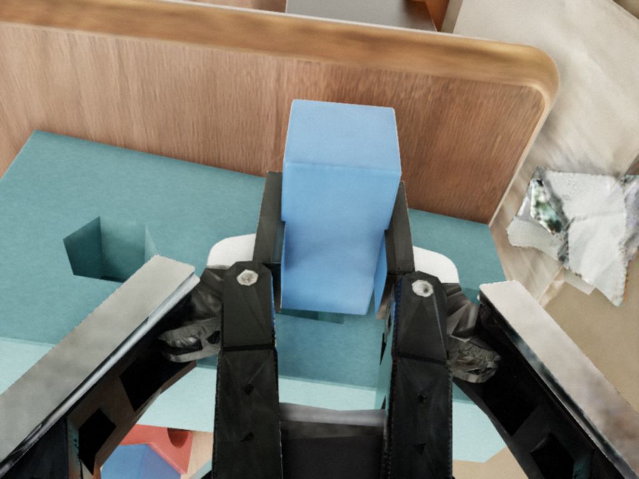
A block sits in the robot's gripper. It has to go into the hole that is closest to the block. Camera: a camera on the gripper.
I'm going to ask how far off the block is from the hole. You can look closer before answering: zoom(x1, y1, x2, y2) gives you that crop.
zoom(230, 90, 530, 390)
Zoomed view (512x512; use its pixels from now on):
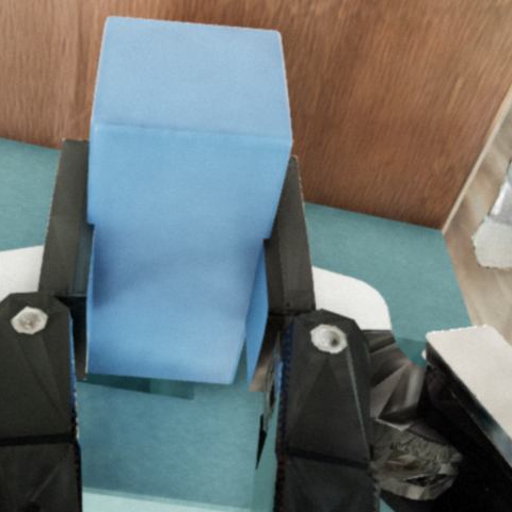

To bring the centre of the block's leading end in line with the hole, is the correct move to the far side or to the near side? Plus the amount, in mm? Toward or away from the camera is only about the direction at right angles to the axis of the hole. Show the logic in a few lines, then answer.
Leading end at (160, 320), hole at (121, 326)
Gap along the axis ≈ 3.1 mm
Pushed straight in, it lands at (156, 330)
Its miss has a component of 9.8 px to the far side
Scale that way ≈ 3.72 px/mm
Offset = 9.8 / 3.72 = 2.6 mm
So: 2.6 mm to the near side

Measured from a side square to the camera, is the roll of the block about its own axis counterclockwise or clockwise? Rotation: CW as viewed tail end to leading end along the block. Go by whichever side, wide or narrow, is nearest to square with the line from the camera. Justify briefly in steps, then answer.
Across its leading end, its midline runs from (89, 314) to (231, 326)
Square to the camera, that would run from (89, 311) to (231, 329)
So it's rolled about 3° counterclockwise
So: counterclockwise

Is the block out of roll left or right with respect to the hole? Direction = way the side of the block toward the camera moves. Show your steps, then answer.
Across its leading end, its midline runs from (89, 314) to (231, 326)
Matched to the hole, that would run from (88, 317) to (231, 324)
So it's rolled about 2° left
So: left

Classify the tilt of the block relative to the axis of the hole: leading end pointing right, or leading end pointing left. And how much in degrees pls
11° right

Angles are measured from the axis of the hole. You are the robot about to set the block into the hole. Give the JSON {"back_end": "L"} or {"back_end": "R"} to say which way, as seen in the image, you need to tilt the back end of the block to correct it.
{"back_end": "R"}

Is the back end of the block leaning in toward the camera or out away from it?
toward

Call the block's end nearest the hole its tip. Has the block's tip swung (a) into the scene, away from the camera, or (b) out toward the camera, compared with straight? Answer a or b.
a
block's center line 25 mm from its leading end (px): (171, 234)
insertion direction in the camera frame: [-0.26, 0.66, 0.70]
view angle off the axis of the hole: 40°
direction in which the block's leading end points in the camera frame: [-0.07, 0.69, 0.72]
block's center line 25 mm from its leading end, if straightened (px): (197, 237)
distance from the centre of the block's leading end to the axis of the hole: 7.4 mm
